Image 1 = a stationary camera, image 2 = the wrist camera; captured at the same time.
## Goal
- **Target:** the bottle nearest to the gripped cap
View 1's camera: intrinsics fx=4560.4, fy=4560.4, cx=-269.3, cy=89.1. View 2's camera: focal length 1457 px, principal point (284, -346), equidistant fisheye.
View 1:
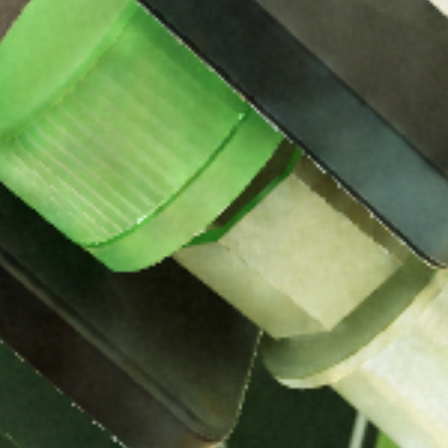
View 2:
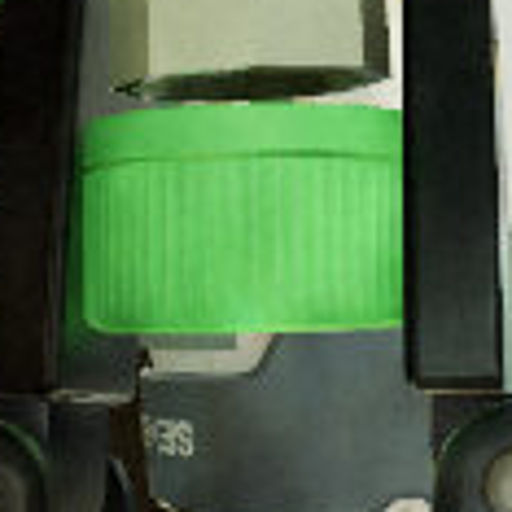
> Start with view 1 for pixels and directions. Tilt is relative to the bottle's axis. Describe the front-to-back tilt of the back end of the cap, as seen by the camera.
Leaning away from the camera
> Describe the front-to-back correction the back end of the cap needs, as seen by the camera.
Leaning toward the camera
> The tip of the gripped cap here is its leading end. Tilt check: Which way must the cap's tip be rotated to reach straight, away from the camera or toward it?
The tip must be rotated 3° away from the camera.
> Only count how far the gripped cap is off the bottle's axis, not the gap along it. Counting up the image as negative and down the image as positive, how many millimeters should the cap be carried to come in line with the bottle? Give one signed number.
-1.3 mm
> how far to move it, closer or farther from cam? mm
farther, 1.6 mm
